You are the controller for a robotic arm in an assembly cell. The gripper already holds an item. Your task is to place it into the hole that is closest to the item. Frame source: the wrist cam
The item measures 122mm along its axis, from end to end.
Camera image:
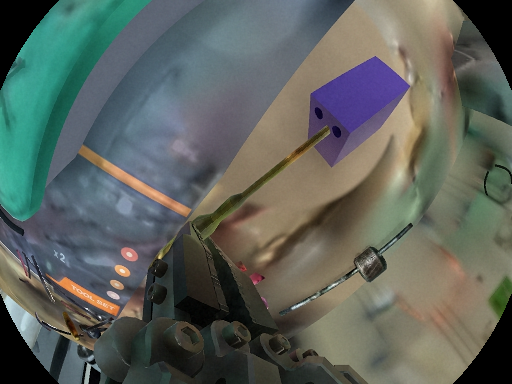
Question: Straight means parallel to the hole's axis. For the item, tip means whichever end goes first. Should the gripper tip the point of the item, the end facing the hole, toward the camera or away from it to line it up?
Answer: Away from it
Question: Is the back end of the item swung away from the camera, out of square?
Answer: Yes
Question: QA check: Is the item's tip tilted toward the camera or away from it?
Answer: The tip is tilted 6.7° toward the camera.
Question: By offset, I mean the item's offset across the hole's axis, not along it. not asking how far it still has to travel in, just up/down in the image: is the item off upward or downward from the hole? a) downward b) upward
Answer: b
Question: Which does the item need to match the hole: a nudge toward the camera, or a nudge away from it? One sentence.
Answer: It needs a nudge away from the camera.
